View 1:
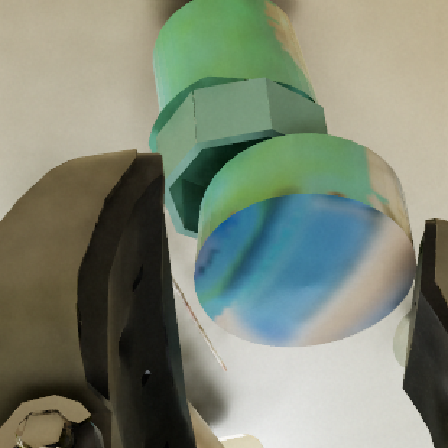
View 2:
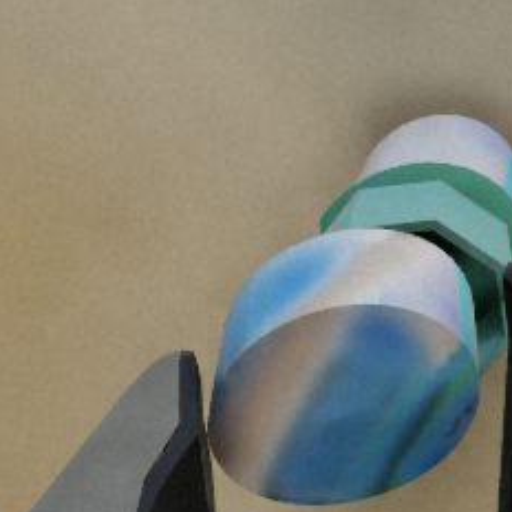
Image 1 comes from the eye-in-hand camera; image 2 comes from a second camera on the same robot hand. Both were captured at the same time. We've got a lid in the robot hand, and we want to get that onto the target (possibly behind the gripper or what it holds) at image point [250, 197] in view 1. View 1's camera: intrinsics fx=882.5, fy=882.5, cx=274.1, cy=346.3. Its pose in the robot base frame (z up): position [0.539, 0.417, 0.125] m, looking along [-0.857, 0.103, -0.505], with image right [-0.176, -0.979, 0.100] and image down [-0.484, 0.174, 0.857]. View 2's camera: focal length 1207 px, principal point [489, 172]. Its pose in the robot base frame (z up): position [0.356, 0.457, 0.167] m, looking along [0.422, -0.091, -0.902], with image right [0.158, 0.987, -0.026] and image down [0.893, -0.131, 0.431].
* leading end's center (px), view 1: [300, 218]
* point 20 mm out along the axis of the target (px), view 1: [262, 306]
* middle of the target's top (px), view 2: [409, 314]
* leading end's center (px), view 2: [348, 329]
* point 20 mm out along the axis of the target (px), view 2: [394, 410]
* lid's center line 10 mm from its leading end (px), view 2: [349, 388]
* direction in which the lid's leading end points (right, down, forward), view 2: [-0.11, -0.58, 0.81]
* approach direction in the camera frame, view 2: [0.03, -0.43, 0.90]
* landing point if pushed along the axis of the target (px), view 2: [352, 309]
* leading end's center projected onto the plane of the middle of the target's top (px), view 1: [297, 195]
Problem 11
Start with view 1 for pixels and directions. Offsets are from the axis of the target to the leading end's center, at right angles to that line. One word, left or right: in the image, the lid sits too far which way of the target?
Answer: right
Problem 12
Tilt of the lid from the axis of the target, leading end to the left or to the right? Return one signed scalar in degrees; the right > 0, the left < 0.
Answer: 7
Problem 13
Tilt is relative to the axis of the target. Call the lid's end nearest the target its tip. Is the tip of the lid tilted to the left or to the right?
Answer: The tip is tilted to the right.
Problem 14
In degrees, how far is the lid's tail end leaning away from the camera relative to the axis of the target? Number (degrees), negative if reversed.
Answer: -10
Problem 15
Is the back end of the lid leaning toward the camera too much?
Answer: Yes
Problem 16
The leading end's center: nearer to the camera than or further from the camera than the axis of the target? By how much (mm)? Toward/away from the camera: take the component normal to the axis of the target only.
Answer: further, 1 mm
